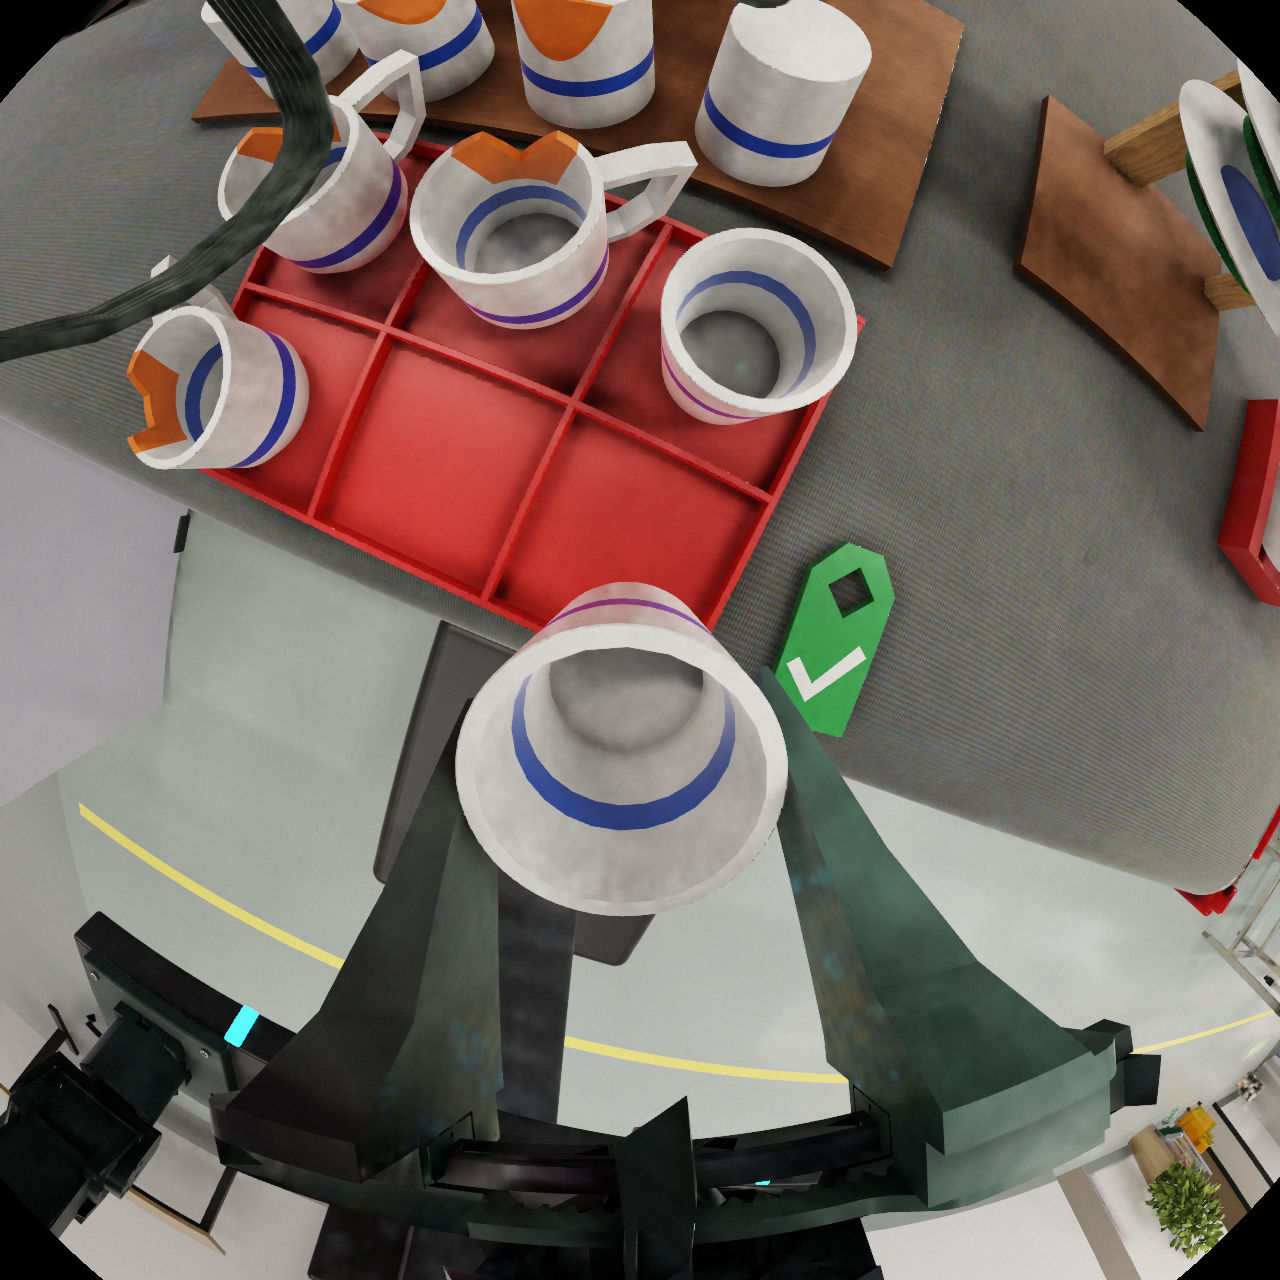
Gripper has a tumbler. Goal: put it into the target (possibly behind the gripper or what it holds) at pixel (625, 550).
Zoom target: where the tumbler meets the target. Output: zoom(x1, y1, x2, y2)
zoom(310, 190, 880, 760)
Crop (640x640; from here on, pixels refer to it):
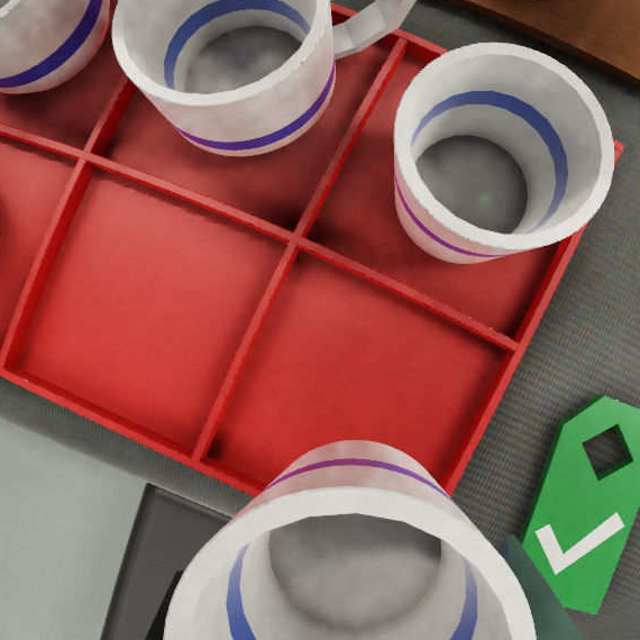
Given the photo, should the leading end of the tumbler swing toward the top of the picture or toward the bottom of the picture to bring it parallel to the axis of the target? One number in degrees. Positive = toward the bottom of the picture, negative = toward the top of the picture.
0
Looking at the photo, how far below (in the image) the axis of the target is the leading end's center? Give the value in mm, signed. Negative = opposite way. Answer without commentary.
24.1
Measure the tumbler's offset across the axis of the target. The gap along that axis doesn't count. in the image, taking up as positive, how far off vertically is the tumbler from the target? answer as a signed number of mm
-24.1 mm
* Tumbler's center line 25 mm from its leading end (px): [353, 571]
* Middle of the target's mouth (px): [354, 404]
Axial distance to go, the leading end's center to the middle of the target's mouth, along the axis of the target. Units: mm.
Can't tell exactly when looking along the axis: about 42 to 63 mm. A side view would help.
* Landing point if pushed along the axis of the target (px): [356, 480]
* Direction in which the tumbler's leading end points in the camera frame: [-0.01, -0.25, 0.97]
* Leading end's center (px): [355, 534]
